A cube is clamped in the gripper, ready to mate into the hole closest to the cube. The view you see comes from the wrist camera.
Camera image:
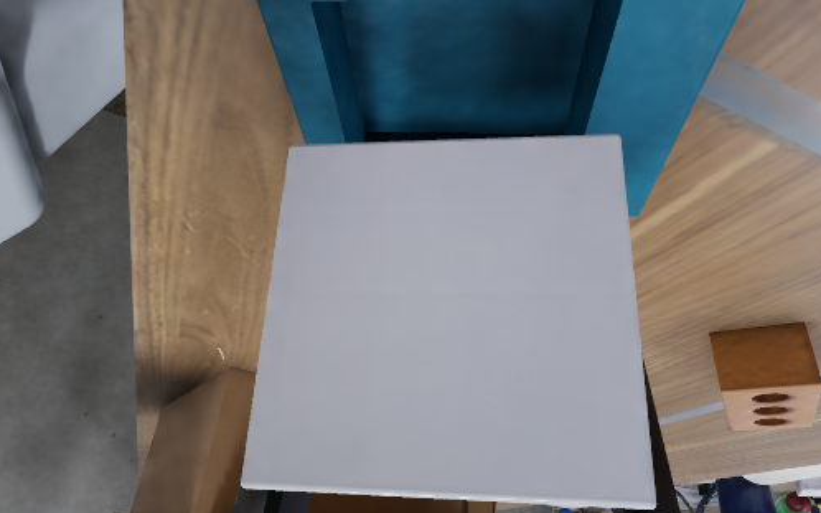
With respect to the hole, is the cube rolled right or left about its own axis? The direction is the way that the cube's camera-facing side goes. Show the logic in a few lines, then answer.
Across its leading end, its midline runs from (331, 213) to (593, 209)
Matched to the hole, that would run from (329, 210) to (591, 212)
So it's rolled about 3° left
Final answer: Left
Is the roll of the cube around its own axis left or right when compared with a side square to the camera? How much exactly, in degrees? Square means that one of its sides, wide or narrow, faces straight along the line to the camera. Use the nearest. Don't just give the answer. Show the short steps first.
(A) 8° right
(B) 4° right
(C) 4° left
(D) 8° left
Across its leading end, its midline runs from (331, 213) to (593, 209)
Square to the camera, that would run from (329, 209) to (591, 213)
So it's rolled about 4° left
Final answer: C
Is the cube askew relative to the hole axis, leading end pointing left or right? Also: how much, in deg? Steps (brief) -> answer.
Leading end at (458, 211)
50 mm back along its center line: (454, 418)
If it were straight, that would be at (450, 411)
The difference has a component of 3.7 px right
At about 4.73 px/mm, that's 3.7 / 4.73 = 0.8 mm
Its back end leans asin(0.8 / 50) = 1° that way, so its leading end points left
Final answer: Left, 1°
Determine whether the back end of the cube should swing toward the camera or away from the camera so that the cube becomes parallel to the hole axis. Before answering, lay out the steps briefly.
If it were straight, the cube would be seen about 55° from end-on
It's seen about 64° from end-on
Its back end leans 64 - 55 = 9° away from the camera, so its leading end points toward the camera
Final answer: Toward
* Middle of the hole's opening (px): (461, 113)
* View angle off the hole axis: 45°
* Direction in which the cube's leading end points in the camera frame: [0.04, -0.94, 0.35]
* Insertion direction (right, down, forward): [0.07, -0.87, 0.49]
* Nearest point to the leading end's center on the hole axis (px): (458, 211)
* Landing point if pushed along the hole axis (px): (462, 113)
